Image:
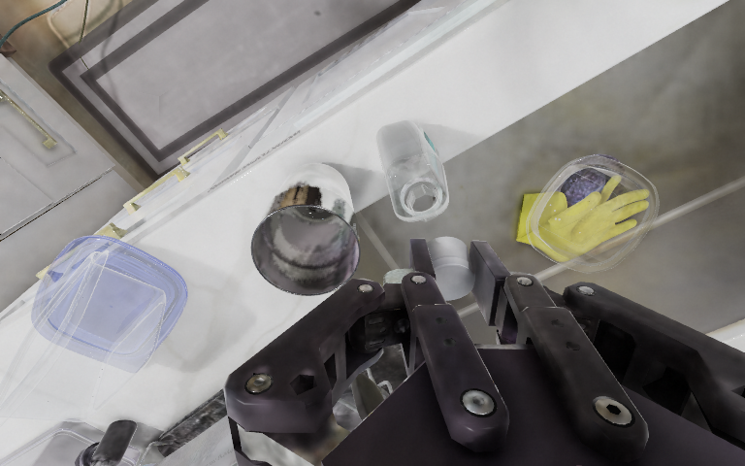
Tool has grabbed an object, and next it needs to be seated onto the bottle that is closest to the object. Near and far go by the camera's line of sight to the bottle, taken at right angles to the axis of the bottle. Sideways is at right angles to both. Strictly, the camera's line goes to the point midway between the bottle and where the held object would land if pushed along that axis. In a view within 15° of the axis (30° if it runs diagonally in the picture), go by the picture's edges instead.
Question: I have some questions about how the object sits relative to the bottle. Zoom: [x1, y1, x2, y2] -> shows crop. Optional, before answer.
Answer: [360, 150, 490, 280]
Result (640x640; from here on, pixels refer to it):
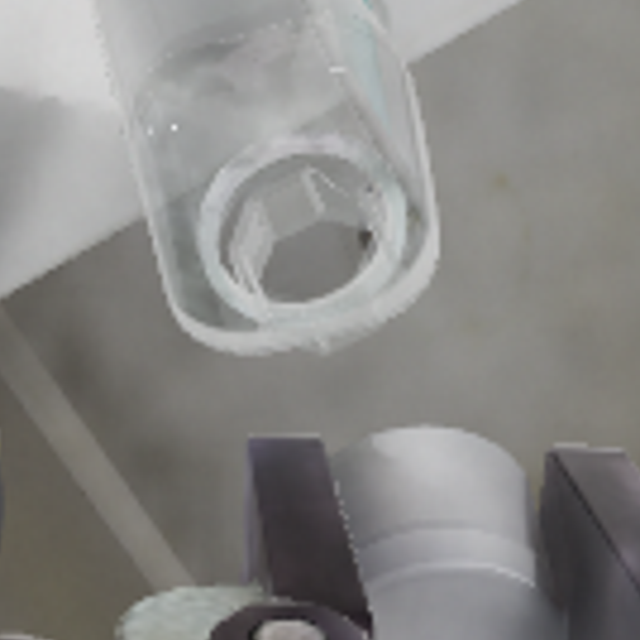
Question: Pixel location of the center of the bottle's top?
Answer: (324, 282)
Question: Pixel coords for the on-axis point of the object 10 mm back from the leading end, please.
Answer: (425, 590)
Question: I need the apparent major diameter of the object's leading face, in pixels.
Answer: 243
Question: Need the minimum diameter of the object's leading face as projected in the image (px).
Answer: 174
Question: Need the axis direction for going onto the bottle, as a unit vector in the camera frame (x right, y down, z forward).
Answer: [-0.06, -0.50, 0.86]
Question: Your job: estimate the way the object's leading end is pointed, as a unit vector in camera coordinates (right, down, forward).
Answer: [0.02, -0.63, 0.77]
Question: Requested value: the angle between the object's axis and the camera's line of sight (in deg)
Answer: 44
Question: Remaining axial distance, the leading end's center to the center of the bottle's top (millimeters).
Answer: 32.7 mm
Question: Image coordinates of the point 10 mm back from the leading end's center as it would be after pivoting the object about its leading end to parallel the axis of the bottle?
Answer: (436, 576)
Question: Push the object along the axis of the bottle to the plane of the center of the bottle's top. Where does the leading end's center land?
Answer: (344, 354)
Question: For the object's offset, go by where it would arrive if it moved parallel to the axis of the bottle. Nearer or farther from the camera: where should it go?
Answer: nearer
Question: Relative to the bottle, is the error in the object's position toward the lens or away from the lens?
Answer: Away from the lens
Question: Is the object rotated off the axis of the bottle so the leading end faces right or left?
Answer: right
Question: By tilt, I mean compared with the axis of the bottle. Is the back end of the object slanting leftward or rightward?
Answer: It slants leftward.
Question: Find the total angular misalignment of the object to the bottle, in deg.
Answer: 10
